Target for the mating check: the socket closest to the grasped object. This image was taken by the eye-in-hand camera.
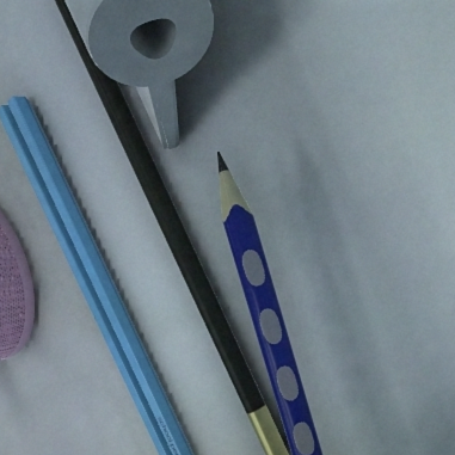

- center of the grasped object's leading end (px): (218, 152)
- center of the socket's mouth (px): (154, 39)
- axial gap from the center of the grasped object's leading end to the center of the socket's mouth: 21 mm
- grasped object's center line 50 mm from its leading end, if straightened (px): (306, 350)
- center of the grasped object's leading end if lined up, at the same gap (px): (199, 139)
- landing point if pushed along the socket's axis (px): (178, 61)
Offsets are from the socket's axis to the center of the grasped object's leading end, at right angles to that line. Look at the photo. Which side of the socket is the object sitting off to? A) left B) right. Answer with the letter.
B
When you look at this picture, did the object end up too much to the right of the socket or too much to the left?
right
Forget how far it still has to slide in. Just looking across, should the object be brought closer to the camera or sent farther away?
closer
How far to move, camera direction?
8 mm toward the camera.
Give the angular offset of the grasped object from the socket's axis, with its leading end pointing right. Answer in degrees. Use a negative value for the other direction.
8
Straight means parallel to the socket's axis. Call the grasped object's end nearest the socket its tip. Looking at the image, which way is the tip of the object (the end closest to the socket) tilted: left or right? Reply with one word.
right
